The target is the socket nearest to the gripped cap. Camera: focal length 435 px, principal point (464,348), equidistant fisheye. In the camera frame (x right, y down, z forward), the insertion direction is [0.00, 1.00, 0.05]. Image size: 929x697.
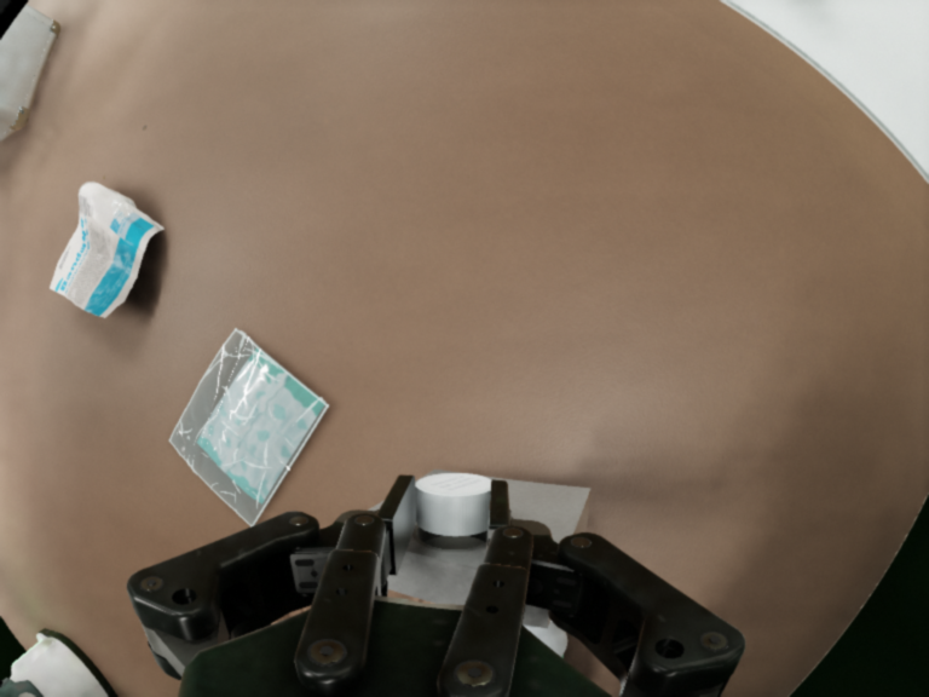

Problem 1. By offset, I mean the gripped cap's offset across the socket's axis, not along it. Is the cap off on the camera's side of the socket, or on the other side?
the camera's side
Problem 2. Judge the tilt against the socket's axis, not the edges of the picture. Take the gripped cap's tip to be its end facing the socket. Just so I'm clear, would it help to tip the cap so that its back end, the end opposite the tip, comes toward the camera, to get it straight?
Yes
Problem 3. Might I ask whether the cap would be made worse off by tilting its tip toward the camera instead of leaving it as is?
Yes
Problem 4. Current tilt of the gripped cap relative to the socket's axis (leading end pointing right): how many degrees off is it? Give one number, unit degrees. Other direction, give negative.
-0.1
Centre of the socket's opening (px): (454,531)
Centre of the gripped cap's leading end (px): (455,521)
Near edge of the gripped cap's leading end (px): (455,536)
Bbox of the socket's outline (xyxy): [416, 516, 492, 549]
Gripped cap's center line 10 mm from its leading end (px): (455,496)
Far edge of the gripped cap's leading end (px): (455,508)
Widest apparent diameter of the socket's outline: 76 px
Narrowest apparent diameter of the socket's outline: 33 px
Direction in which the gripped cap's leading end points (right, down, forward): [0.00, 1.00, -0.03]
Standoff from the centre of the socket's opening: 9 mm
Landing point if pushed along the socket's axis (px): (455,541)
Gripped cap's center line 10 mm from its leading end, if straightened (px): (455,497)
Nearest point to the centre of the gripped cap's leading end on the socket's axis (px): (454,512)
